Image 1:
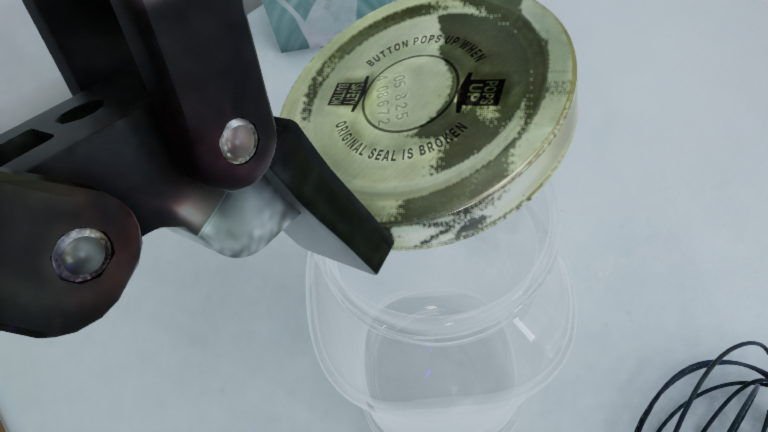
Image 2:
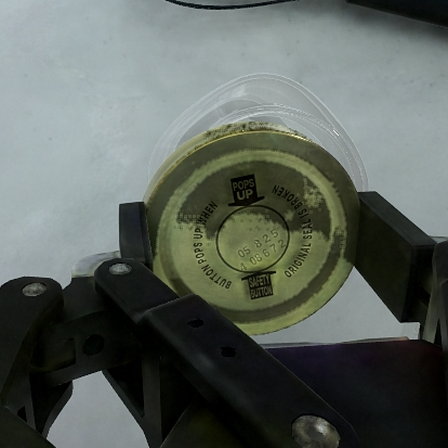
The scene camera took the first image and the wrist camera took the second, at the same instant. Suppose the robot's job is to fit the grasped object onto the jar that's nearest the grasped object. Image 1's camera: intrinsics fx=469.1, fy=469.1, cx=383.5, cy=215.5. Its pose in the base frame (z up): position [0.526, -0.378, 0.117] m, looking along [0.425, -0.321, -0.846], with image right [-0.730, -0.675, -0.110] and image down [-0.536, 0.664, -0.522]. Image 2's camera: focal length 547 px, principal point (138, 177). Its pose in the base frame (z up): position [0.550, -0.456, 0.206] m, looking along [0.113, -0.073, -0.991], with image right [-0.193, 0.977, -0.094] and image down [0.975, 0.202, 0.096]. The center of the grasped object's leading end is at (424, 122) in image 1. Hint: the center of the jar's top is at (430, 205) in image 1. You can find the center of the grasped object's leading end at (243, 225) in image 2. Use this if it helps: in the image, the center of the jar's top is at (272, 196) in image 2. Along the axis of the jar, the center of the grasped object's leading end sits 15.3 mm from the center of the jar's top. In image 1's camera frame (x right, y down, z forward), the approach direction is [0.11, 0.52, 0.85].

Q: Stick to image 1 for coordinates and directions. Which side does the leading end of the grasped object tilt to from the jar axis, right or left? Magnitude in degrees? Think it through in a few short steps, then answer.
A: Leading end at (424, 122)
10 mm back along its center line: (410, 91)
If it were straight, that would be at (422, 89)
The difference has a component of 11.9 px left
At about 4.75 px/mm, that's 11.9 / 4.75 = 2.5 mm
Its tail end leans asin(2.5 / 10) = 14° that way, so its leading end points right
=> 14 degrees right

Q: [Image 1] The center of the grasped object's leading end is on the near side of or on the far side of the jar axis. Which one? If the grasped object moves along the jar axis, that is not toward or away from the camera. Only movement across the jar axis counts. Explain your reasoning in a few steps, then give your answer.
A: Leading end at (424, 122), jar at (430, 205)
Gap along the axis ≈ 15.3 mm
Pushed straight on, it lands at (426, 163)
Its miss has a component of 42.1 px to the far side
Scale that way ≈ 3.28 px/mm
Offset = 42.1 / 3.28 = 12.8 mm
=> Far side

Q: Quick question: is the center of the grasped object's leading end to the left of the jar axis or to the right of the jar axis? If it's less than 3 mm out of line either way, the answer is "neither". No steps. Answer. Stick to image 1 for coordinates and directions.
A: neither
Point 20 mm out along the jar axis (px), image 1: (427, 152)
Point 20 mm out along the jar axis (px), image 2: (282, 205)
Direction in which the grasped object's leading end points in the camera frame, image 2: [-0.04, -0.31, 0.95]
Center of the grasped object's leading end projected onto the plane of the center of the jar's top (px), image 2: (239, 217)
